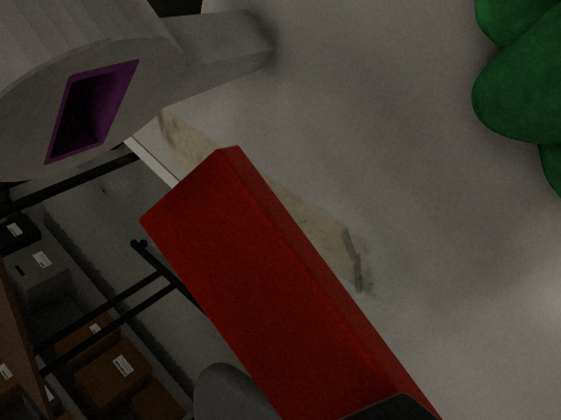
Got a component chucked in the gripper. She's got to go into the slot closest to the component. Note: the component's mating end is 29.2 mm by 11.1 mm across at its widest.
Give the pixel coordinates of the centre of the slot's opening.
(88, 115)
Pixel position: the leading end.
(187, 181)
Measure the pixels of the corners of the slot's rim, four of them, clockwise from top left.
(71, 81), (132, 66), (101, 141), (49, 159)
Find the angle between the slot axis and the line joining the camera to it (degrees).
65.8
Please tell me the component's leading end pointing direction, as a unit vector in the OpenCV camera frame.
[-0.60, -0.80, 0.04]
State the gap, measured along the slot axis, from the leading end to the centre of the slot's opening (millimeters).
26.6
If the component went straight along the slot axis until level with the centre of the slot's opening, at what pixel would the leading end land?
(125, 94)
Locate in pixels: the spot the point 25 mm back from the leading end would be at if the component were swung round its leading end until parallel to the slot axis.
(246, 265)
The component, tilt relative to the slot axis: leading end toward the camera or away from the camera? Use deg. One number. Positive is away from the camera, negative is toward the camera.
-0.6
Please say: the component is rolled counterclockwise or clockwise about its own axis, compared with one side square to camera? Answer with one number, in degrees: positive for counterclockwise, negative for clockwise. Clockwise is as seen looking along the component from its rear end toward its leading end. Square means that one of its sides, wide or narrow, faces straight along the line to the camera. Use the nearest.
31.9
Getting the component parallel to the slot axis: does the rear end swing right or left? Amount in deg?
1.1° left
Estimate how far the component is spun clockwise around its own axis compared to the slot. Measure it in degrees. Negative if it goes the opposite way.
25.3
